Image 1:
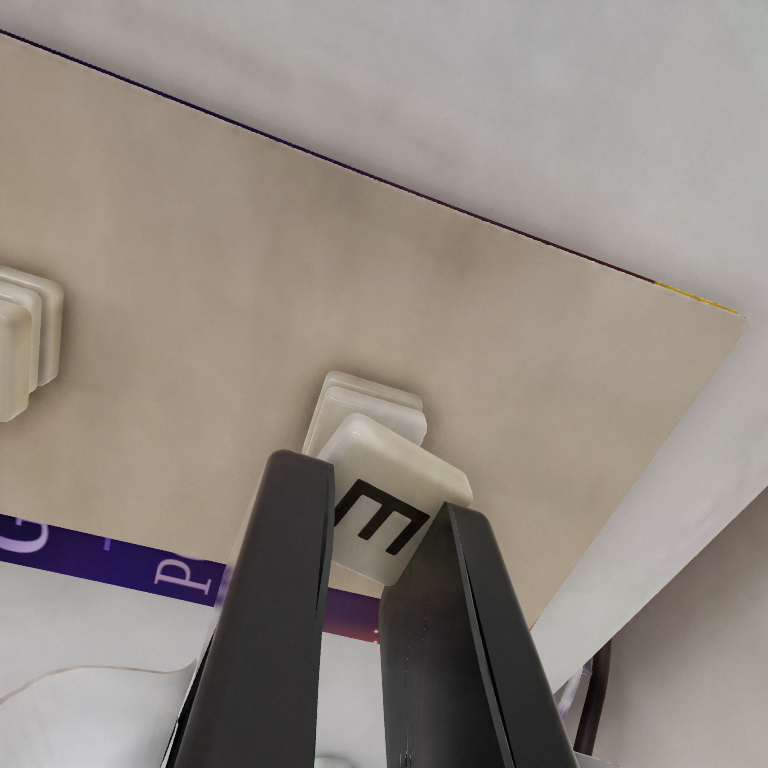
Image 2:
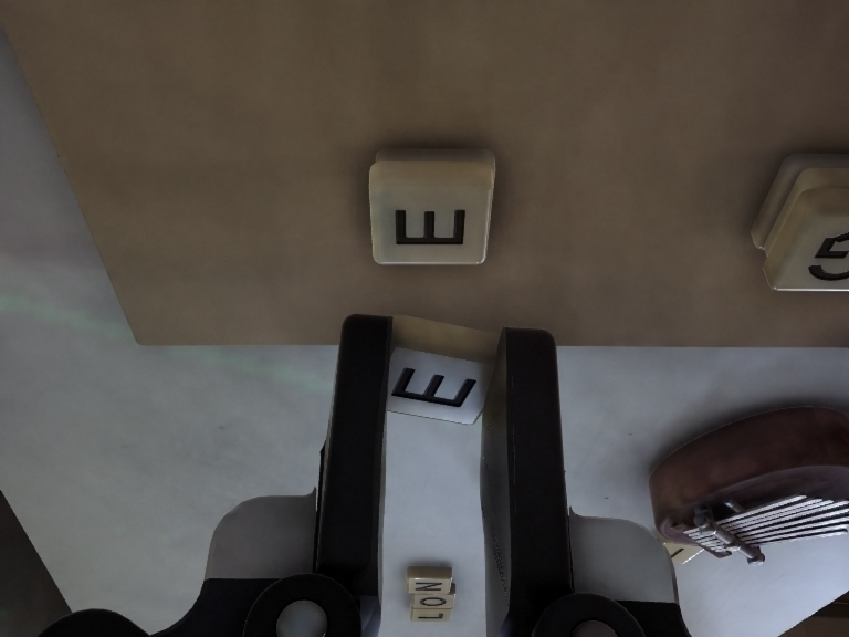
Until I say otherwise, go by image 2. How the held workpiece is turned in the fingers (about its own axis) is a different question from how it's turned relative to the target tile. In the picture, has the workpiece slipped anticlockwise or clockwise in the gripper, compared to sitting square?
clockwise
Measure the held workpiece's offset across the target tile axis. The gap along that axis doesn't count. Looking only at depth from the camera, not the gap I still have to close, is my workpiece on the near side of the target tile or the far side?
It's on the far side.
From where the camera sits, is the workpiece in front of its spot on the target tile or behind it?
behind
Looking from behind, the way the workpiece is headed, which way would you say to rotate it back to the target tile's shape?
Counterclockwise.
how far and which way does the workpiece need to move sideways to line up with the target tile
0.6 mm left
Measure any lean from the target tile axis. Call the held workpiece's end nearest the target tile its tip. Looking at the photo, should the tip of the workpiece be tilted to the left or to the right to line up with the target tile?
To the left.
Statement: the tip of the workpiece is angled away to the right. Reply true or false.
true
